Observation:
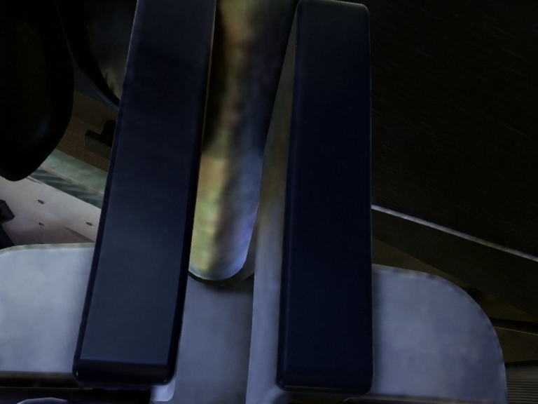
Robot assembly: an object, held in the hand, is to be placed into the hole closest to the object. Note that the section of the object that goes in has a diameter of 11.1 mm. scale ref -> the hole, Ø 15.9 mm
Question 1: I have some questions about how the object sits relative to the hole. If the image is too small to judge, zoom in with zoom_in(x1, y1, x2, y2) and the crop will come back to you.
zoom_in(60, 74, 390, 404)
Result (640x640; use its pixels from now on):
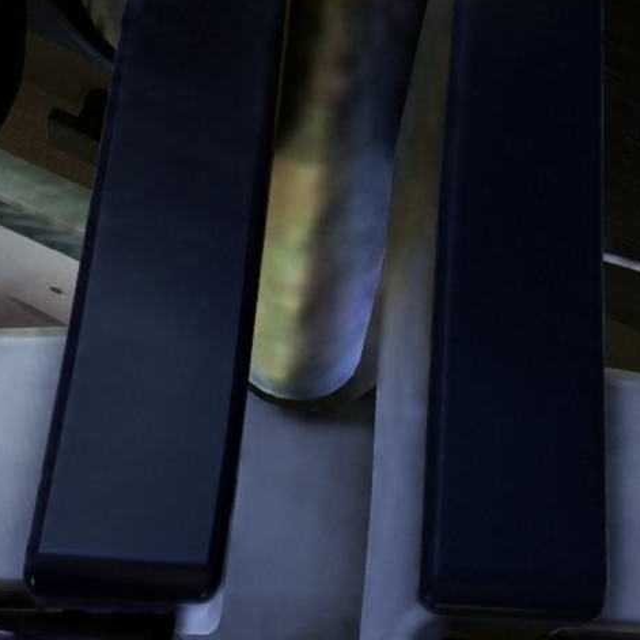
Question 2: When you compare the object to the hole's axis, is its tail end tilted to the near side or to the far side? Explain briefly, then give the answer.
If it were straight, the object would be seen about 29° from end-on
It's seen about 32° from end-on
Its tail end leans 32 - 29 = 3° to the far side, so its leading end points to the near side
So: Far side
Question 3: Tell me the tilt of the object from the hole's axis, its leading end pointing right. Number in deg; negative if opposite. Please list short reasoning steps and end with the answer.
Leading end at (296, 350)
30 mm back along its center line: (332, 114)
If it were straight, that would be at (277, 130)
The difference has a component of 55.9 px right
At about 15.19 px/mm, that's 55.9 / 15.19 = 3.7 mm
Its tail end leans asin(3.7 / 30) = 7° that way, so its leading end points left
So: -7
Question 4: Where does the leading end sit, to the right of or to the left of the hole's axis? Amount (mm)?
Left, 1.4 mm
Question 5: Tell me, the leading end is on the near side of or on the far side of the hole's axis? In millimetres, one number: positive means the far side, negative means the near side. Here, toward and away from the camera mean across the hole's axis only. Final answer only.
-3.5
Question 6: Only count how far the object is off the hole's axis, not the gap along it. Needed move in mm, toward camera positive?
-3.5 mm
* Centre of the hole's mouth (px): (310, 331)
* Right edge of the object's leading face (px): (359, 349)
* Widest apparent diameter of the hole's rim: 175 px
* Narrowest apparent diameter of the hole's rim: 152 px
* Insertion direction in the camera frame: [-0.04, 0.56, 0.83]
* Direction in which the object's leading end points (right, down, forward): [-0.16, 0.59, 0.79]
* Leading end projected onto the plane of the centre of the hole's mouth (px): (298, 367)
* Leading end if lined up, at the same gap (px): (309, 314)
